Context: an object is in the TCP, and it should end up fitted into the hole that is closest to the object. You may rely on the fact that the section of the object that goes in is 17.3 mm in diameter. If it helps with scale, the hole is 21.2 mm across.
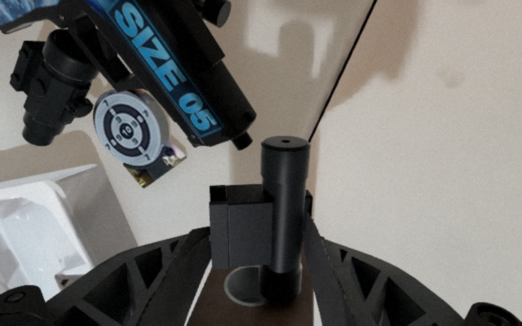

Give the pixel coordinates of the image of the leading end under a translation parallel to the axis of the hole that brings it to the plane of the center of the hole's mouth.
(279, 291)
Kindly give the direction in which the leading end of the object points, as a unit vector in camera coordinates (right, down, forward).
[-0.01, 0.94, 0.34]
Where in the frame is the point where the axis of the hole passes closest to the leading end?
(252, 281)
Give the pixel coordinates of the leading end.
(279, 289)
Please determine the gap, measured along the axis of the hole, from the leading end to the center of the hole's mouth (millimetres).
1
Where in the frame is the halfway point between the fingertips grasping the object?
(260, 225)
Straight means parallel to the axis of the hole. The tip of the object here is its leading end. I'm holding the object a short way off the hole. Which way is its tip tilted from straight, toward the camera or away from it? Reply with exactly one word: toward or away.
toward
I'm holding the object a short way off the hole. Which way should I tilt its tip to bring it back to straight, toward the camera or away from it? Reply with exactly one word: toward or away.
away
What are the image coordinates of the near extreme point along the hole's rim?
(250, 303)
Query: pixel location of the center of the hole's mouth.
(252, 283)
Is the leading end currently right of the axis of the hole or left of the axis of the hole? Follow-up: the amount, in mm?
12 mm right
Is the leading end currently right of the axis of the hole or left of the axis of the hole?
right
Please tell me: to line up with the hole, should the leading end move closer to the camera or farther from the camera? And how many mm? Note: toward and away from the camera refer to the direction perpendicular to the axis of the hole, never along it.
4 mm farther
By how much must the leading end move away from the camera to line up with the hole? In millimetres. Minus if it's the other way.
4
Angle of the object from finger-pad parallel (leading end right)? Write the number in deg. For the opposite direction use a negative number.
0.5
